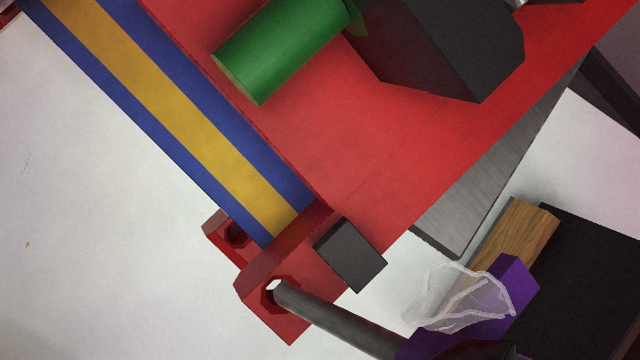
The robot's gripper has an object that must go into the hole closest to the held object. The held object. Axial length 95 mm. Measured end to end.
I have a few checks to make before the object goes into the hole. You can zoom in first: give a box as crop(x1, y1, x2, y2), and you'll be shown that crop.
crop(200, 230, 330, 360)
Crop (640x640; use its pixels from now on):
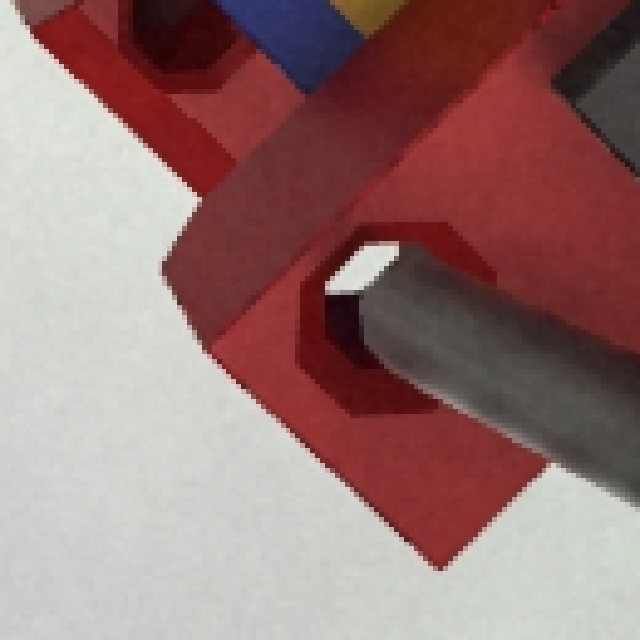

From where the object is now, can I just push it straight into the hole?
Not yet. Tilt the object's rear end 9.9 degrees left and 7.1 degrees down in the image, pivoting on its leading end. Shift the object 0.0016 m right and 0.0021 m down in the image. Then push it straight in.

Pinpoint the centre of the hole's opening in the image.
(397, 318)

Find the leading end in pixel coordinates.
(378, 297)

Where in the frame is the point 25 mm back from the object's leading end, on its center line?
(587, 404)

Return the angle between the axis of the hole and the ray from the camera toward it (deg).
25.9 degrees

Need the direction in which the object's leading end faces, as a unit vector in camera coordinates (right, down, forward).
[-0.46, -0.07, 0.88]

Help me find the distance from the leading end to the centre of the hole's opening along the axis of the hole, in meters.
0.0018 m

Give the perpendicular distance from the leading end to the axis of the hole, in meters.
0.0026 m
